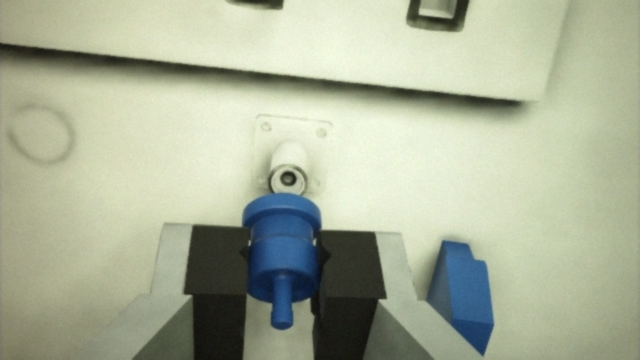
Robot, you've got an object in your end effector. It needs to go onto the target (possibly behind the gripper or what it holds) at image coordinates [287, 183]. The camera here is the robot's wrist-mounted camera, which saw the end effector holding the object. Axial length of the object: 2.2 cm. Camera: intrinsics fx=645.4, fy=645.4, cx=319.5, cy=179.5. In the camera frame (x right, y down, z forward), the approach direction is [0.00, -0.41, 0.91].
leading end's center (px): (281,214)
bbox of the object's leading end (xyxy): [242, 191, 321, 236]
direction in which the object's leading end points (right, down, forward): [-0.04, -0.79, 0.61]
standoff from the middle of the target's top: 14.1 mm
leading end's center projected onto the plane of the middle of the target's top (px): (285,183)
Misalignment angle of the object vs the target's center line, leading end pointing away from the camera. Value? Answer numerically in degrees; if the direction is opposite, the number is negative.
-27
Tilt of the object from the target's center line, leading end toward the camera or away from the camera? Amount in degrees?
27° toward
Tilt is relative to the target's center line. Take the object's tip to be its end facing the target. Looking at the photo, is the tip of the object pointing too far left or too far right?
It's pointing too far left.
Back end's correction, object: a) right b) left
b
